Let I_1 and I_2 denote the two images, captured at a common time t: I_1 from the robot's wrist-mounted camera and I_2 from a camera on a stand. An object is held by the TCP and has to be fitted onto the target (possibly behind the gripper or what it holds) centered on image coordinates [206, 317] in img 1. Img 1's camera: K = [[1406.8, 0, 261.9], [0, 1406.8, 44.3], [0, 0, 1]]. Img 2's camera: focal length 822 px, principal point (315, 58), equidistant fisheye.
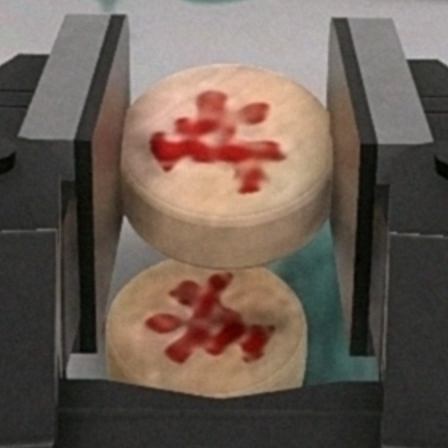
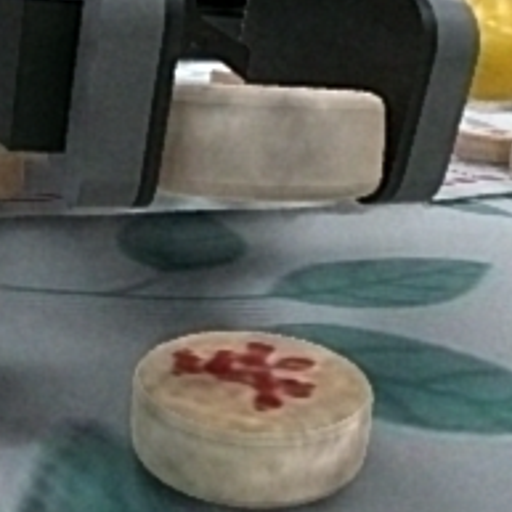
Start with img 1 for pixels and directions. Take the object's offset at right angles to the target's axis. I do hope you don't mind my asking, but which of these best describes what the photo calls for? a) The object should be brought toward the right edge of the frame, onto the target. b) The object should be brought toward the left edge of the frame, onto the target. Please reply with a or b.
b
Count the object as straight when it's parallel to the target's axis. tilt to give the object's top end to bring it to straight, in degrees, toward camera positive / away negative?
-7°
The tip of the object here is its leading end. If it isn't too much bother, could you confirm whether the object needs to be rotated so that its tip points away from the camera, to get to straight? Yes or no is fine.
No
